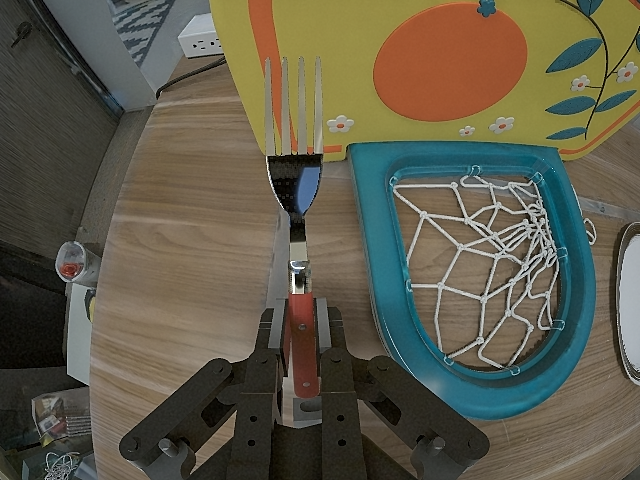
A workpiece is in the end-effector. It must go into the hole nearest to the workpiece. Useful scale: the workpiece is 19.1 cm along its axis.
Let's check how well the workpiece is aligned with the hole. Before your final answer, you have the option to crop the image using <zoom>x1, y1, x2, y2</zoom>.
<zoom>230, 320, 360, 450</zoom>
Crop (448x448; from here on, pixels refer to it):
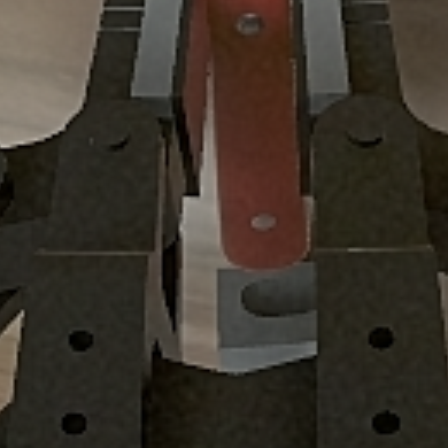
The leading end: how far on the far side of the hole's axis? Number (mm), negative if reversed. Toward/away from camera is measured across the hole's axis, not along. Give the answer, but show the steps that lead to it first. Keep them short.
Leading end at [266, 260], hole at [283, 296]
Gap along the axis ≈ 17.6 mm
Pushed straight in, it lands at [272, 312]
Its miss has a component of 15.0 px to the near side
Scale that way ≈ 3.5 px/mm
Offset = 15.0 / 3.5 = 4.3 mm
Final answer: -4.3
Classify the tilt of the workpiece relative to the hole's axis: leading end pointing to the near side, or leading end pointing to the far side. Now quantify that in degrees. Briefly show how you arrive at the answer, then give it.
If it were straight, the workpiece would be seen about 41° from end-on
It's seen about 37° from end-on
Its tail end leans 41 - 37 = 4° to the near side, so its leading end points to the far side
Final answer: far side, 4°
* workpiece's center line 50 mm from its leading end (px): [254, 84]
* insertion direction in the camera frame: [0.04, 0.95, 0.30]
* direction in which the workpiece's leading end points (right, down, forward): [0.01, 0.93, 0.37]
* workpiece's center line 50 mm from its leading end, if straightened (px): [246, 69]
